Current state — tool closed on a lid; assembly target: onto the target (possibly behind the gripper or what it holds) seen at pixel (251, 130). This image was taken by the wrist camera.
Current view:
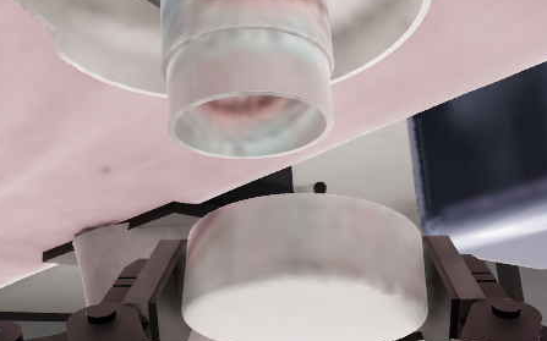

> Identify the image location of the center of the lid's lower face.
x=305, y=246
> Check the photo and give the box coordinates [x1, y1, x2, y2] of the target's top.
[168, 92, 333, 159]
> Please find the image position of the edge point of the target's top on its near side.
x=246, y=92
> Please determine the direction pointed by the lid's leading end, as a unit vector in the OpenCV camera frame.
[0.00, -0.89, 0.45]
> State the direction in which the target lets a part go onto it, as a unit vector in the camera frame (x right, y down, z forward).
[-0.07, -0.96, 0.27]
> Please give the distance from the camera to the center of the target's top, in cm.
17.6 cm
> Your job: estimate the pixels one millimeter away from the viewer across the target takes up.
1.4
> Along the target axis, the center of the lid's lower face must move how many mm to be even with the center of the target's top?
37 mm
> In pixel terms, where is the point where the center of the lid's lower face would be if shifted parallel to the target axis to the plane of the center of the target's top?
x=294, y=107
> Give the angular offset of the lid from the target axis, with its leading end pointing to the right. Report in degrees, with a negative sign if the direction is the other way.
5
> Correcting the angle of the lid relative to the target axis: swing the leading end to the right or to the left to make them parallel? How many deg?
5° left
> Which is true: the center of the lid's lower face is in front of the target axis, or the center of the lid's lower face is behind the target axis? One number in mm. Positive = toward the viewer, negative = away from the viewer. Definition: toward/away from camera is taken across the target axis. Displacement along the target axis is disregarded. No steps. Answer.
13
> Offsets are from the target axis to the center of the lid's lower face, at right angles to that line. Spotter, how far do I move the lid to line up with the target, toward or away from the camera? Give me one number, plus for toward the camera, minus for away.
-13 mm
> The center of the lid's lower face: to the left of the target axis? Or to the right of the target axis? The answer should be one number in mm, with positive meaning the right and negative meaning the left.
12
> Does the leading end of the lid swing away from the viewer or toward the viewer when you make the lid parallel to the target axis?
toward
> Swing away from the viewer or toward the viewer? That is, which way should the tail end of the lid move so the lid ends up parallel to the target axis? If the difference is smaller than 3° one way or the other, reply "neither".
away
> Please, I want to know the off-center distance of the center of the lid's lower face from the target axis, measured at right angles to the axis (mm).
18
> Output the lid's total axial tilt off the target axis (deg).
12
